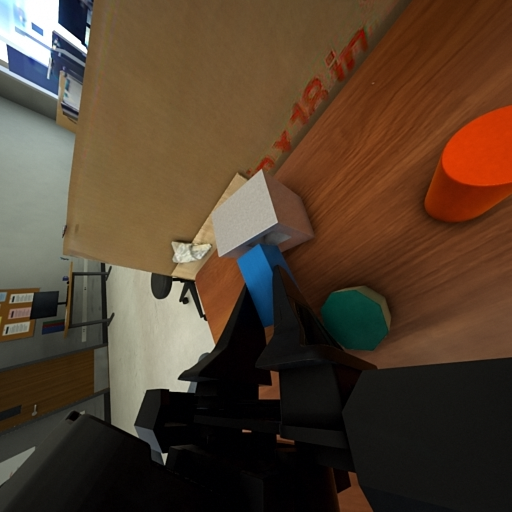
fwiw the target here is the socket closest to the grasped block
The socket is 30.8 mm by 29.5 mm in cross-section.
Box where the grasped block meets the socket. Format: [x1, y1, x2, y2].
[160, 180, 300, 320]
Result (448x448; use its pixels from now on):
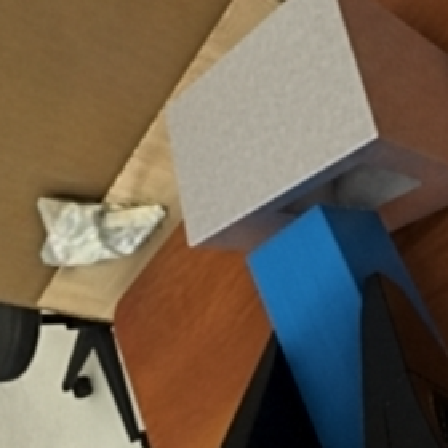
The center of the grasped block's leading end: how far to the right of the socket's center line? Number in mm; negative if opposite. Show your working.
Leading end at (312, 232), socket at (351, 196)
Gap along the axis ≈ 5.0 mm
Pushed straight in, it lands at (308, 215)
Its miss has a component of 46.7 px left
Scale that way ≈ 3.63 px/mm
Offset = 46.7 / 3.63 = 12.9 mm
Final answer: -12.9
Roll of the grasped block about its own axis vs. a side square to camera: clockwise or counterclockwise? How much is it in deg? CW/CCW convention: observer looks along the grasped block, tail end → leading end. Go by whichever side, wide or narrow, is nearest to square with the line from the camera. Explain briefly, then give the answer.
Across its leading end, its midline runs from (279, 256) to (349, 205)
Square to the camera, that would run from (267, 252) to (358, 211)
So it's rolled about 32° counterclockwise
Final answer: Counterclockwise, 32°
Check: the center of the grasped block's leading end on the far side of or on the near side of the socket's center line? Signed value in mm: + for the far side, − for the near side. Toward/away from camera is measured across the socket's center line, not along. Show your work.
Leading end at (312, 232), socket at (351, 196)
Gap along the axis ≈ 5.0 mm
Pushed straight in, it lands at (308, 215)
Its miss has a component of 7.1 px to the far side
Scale that way ≈ 1.22 px/mm
Offset = 7.1 / 1.22 = 5.8 mm
Final answer: 5.8
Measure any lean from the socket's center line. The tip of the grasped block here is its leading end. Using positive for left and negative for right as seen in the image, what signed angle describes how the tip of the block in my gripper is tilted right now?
10°
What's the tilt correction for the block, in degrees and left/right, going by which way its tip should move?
10° right
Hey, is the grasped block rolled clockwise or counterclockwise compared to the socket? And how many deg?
Clockwise, 2°
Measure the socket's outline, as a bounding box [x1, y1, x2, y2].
[274, 162, 425, 223]
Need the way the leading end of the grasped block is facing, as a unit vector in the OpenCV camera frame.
[-0.39, -0.87, 0.30]
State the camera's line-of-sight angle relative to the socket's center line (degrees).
70°
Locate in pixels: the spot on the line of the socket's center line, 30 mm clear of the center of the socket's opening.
(381, 303)
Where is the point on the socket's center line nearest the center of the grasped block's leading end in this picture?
(356, 213)
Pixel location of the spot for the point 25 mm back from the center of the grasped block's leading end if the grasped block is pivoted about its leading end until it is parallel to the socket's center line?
(334, 319)
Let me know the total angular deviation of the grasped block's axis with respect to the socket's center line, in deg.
10°
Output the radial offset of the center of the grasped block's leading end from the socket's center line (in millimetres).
14.1 mm
